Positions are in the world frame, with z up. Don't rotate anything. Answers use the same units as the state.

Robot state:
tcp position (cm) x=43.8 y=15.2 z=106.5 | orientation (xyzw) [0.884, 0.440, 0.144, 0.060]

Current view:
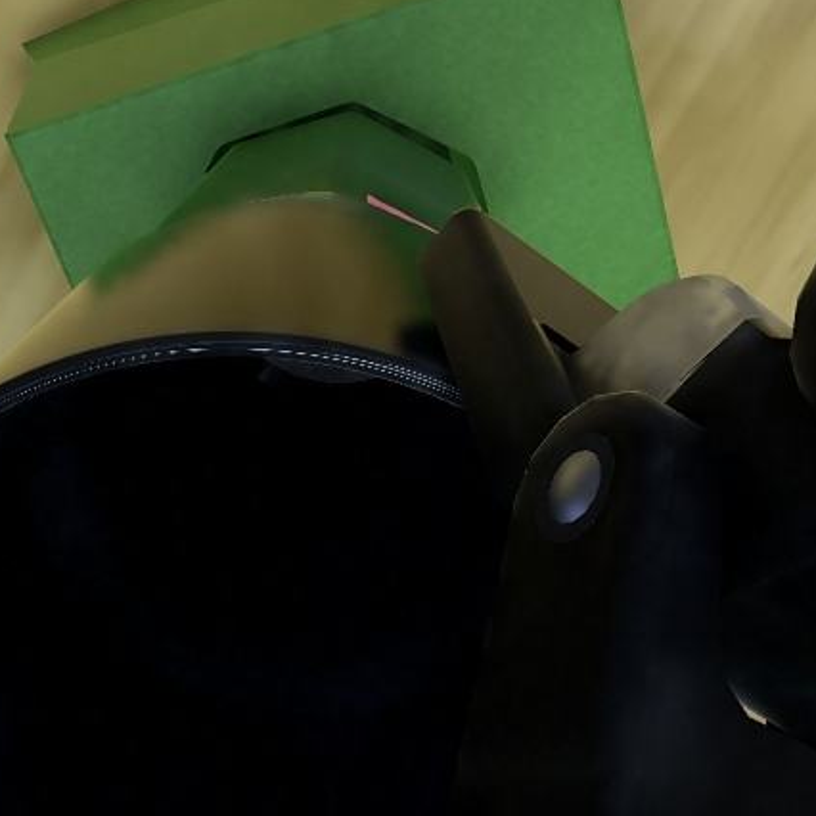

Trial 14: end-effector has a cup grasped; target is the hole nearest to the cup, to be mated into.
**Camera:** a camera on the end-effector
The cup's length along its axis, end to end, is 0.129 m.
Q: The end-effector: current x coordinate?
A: 43.8 cm
